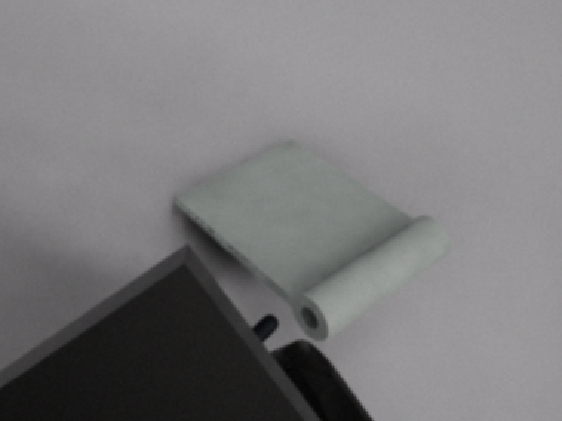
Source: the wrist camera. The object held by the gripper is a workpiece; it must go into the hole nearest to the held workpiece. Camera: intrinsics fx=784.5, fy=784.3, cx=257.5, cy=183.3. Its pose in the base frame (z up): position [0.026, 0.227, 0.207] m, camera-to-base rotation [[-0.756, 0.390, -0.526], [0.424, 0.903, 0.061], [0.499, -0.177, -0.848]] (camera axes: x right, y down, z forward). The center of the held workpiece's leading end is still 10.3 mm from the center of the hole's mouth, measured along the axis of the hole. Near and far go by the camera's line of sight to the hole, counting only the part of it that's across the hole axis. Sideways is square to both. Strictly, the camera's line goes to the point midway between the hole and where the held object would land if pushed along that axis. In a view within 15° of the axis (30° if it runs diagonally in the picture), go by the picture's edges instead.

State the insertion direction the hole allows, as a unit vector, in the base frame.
[-1.00, 0.00, 0.00]
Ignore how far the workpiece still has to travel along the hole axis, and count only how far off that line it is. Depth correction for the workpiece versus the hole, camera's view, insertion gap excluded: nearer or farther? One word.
farther
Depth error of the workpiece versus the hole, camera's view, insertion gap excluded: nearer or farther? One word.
nearer
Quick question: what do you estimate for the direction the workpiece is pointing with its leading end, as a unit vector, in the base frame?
[-0.94, -0.26, 0.24]
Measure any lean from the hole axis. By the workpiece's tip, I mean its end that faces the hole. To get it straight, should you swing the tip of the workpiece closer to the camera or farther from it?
farther
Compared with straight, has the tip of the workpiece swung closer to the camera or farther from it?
closer
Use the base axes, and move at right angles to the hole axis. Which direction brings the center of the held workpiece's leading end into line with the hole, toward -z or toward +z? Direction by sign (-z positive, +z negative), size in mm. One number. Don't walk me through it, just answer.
3
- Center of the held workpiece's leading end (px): (275, 317)
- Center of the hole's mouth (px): (309, 318)
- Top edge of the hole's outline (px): (302, 307)
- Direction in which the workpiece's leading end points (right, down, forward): [0.72, -0.64, 0.27]
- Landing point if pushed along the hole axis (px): (307, 297)
